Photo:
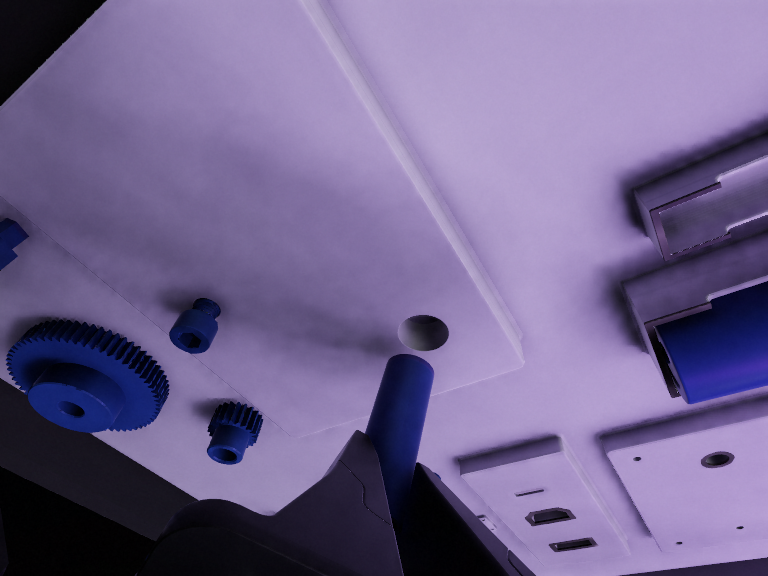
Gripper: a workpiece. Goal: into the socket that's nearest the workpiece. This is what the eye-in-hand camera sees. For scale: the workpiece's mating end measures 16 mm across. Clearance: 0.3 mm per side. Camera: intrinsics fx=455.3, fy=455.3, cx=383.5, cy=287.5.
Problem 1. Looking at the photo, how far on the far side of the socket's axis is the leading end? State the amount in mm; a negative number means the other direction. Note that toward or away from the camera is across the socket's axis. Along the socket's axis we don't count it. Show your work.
Leading end at [410, 369], socket at [423, 333]
Gap along the axis ≈ 10.2 mm
Pushed straight in, it lands at [411, 346]
Its miss has a component of 13.1 px away from the camera
Scale that way ≈ 2.08 px/mm
Offset = 13.1 / 2.08 = 6.3 mm
So: 6.3
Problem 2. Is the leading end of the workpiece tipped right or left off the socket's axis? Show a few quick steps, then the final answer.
Leading end at [410, 369]
30 mm back along its center line: [388, 452]
If it were straight, that would be at [407, 452]
The difference has a component of 18.8 px left
At about 3.61 px/mm, that's 18.8 / 3.61 = 5.2 mm
Its back end leans asin(5.2 / 30) = 10° that way, so its leading end points right
So: right
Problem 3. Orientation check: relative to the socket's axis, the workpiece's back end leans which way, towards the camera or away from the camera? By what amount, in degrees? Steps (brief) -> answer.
If it were straight, the workpiece would be seen about 49° from end-on
It's seen about 52° from end-on
Its back end leans 52 - 49 = 3° away from the camera, so its leading end points towards the camera
So: 3° away
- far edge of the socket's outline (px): [422, 351]
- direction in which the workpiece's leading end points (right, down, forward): [0.25, -0.64, 0.73]
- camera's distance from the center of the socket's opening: 15.4 cm
